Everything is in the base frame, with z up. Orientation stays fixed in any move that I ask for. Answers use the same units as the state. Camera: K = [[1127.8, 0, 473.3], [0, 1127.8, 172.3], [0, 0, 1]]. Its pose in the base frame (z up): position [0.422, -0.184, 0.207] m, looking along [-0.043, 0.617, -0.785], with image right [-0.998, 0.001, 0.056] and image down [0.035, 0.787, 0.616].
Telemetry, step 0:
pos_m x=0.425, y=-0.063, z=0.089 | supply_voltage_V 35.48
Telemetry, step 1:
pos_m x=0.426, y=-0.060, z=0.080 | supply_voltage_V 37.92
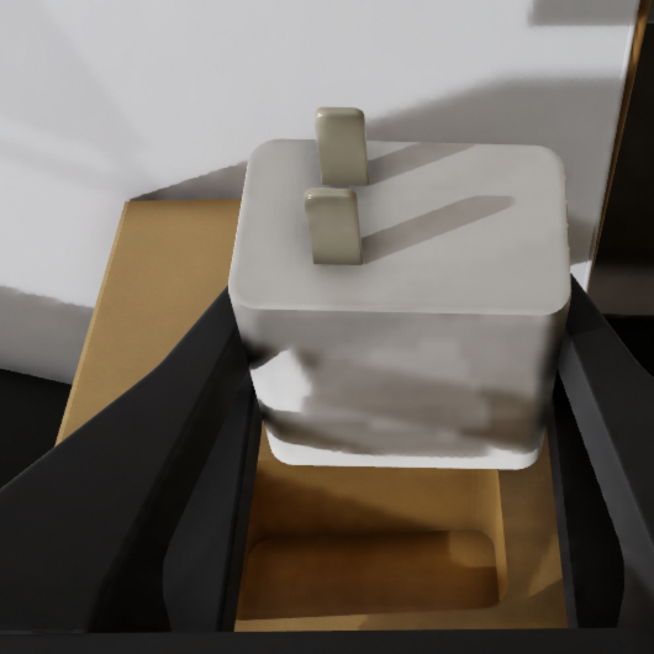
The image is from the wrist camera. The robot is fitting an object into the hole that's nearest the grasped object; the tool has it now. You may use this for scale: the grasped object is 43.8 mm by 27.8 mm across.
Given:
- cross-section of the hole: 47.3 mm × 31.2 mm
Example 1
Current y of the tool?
-0.060
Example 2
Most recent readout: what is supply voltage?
37.92 V
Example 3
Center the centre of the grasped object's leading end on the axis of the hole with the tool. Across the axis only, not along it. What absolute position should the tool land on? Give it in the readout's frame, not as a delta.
x=0.434, y=-0.060, z=0.091
